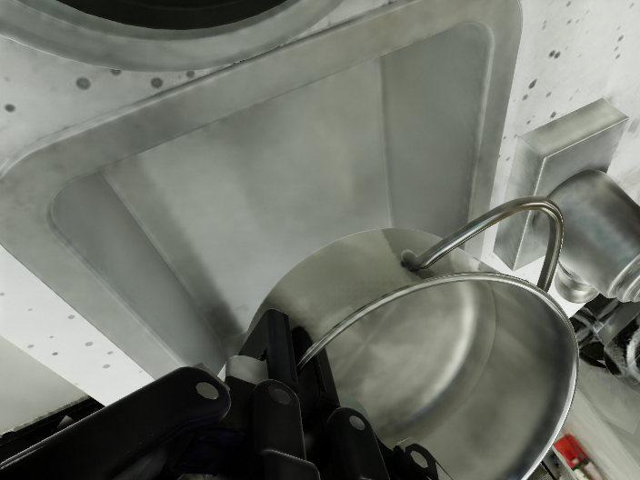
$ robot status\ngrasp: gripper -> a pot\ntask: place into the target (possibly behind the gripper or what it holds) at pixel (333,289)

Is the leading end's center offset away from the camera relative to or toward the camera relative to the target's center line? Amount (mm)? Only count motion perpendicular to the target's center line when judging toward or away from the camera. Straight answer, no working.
0.3 mm toward

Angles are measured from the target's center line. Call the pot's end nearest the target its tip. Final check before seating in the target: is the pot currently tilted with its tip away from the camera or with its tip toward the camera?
It is tilted with its tip 24° away from the camera.

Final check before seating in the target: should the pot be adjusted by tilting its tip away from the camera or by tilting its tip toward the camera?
It should be adjusted by tilting its tip 24° toward the camera.

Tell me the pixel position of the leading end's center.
(365, 342)

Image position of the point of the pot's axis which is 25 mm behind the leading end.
(388, 375)

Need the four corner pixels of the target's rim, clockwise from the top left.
(24, 199), (494, 9), (454, 325), (249, 435)

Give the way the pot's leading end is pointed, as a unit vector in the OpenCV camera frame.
[-0.35, -0.41, 0.84]

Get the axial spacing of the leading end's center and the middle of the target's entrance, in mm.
33.7

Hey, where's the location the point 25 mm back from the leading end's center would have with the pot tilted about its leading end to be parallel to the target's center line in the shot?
(393, 388)
